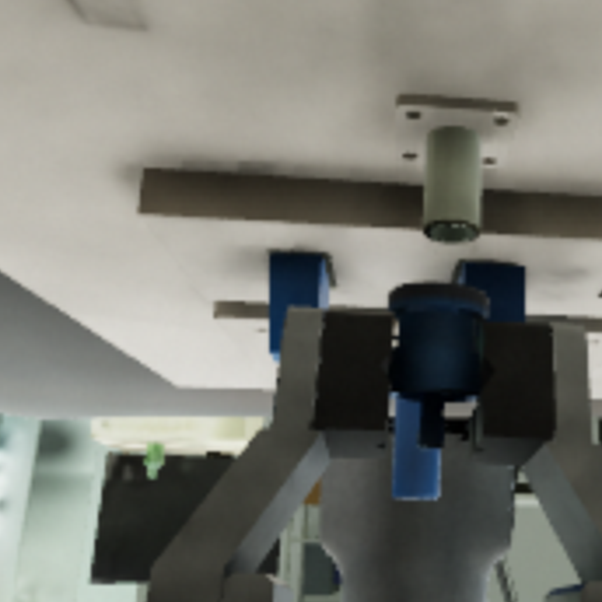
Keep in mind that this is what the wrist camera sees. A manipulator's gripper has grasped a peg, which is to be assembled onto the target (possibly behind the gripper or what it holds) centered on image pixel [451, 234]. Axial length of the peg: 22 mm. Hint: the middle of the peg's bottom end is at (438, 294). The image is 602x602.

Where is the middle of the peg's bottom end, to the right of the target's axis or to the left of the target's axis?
left

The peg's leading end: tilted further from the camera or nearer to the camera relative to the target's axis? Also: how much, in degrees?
nearer, 2°

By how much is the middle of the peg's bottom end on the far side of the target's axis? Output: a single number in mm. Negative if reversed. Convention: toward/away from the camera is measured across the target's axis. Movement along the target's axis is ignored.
4

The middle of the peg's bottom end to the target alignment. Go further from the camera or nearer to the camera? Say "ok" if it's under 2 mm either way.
nearer

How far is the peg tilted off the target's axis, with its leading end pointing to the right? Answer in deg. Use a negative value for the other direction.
1

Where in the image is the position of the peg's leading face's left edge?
(388, 292)

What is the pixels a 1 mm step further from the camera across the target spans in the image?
2.6

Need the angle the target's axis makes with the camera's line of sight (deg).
69°

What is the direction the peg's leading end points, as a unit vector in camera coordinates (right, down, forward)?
[0.04, -0.97, 0.23]

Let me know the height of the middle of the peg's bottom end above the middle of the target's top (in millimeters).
8 mm

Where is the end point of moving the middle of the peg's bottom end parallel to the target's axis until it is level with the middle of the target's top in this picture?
(439, 243)

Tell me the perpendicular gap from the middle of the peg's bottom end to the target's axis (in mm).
4 mm

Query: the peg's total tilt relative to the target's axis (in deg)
2°
